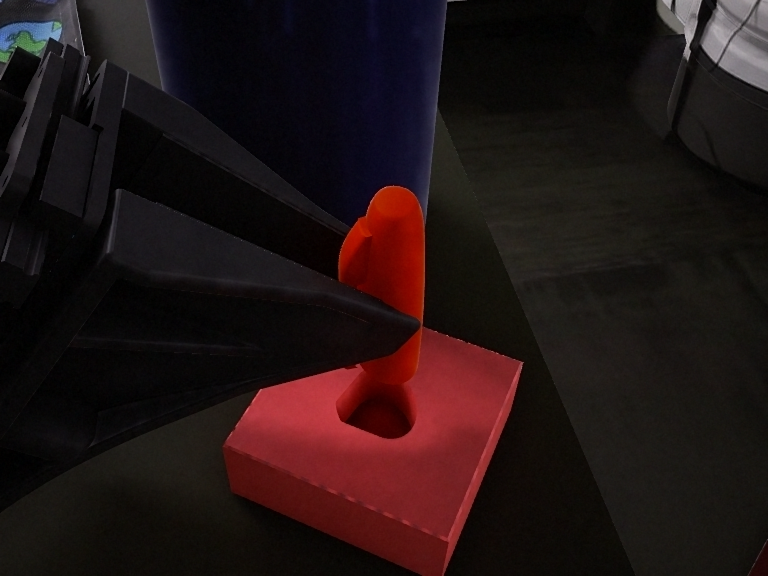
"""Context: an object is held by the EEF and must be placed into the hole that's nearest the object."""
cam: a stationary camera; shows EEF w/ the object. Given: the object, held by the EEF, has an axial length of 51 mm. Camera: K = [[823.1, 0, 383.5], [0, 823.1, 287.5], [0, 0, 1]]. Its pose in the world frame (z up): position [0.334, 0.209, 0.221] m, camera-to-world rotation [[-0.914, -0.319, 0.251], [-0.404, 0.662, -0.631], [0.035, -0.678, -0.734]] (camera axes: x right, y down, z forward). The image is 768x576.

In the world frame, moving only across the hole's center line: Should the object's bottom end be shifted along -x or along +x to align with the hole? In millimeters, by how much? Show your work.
Move right ≈ 0.1 mm, along [-0.93, -0.37, 0.00]
Move to the far side ≈ 0.0 mm, along [0.37, -0.93, 0.00]
x: 0.1 × -0.93 + 0.0 × 0.37 = -0.1 mm
=> -x, 0.1 mm

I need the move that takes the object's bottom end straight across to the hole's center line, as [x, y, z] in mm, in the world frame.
[-0.1, -0.1, 0.0]

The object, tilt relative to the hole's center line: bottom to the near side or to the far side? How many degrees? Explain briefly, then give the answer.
If it were straight, the object would be seen about 38° from end-on
It's seen about 43° from end-on
Its top leans 43 - 38 = 5° to the far side, so its bottom points to the near side
=> near side, 5°

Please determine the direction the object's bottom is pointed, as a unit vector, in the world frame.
[-0.02, 0.08, -1.00]

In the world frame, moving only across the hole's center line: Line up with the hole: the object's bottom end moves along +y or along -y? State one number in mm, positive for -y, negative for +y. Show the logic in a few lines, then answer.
Move right ≈ 0.1 mm, along [-0.93, -0.37, 0.00]
Move to the far side ≈ 0.0 mm, along [0.37, -0.93, 0.00]
y: 0.1 × -0.37 + 0.0 × -0.93 = 0.0 mm
=> 0.0

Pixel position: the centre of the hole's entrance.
(380, 402)

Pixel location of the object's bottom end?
(382, 353)

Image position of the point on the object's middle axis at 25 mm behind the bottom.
(387, 284)

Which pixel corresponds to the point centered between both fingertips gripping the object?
(398, 311)

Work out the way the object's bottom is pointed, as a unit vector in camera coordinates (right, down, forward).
[-0.05, 0.74, 0.68]

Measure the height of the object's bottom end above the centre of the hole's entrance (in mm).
22.5 mm
